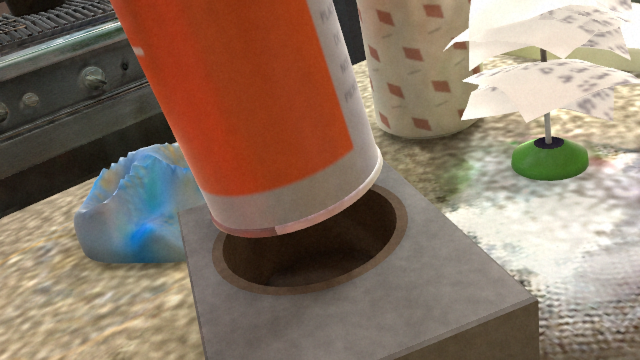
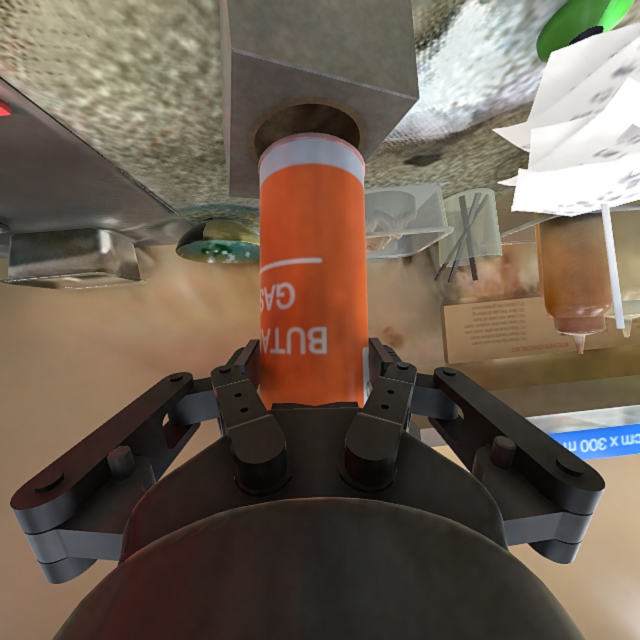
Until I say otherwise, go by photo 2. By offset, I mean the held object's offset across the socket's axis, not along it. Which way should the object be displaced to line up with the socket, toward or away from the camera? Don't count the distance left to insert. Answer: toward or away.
away
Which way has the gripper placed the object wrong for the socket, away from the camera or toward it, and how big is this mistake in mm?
Toward the camera, 2.8 mm.
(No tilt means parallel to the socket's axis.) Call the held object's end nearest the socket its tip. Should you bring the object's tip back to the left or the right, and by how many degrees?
The left, 4.4°
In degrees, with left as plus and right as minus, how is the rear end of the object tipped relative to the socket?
+4.4°
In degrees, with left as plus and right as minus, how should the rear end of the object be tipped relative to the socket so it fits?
-4.4°
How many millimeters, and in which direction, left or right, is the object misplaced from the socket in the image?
1.2 mm, right
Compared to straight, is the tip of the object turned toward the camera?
No
